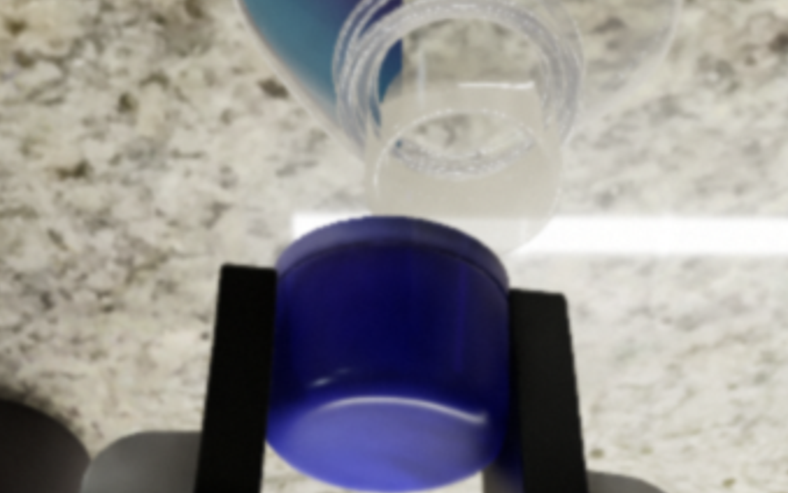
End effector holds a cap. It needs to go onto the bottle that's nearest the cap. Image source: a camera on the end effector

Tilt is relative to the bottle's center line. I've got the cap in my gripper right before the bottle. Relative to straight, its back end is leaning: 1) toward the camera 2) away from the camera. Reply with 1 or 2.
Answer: 2

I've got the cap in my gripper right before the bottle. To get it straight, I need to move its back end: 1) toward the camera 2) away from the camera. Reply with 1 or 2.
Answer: 1

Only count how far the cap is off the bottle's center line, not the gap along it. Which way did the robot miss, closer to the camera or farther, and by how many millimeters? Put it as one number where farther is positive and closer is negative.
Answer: +11.2 mm

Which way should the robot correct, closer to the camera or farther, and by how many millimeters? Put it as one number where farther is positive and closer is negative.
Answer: -11.2 mm

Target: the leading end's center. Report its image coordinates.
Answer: (389, 287)

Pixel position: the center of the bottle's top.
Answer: (463, 185)

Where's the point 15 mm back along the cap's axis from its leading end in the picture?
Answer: (386, 387)

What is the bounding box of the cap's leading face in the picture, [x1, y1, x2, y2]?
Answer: [270, 213, 509, 350]

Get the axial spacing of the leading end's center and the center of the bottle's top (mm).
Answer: 6.4 mm

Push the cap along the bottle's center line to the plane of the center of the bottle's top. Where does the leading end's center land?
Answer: (390, 255)

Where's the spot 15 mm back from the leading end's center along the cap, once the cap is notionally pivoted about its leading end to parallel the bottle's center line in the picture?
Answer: (387, 368)

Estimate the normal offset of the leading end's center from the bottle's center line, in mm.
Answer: 14.8 mm
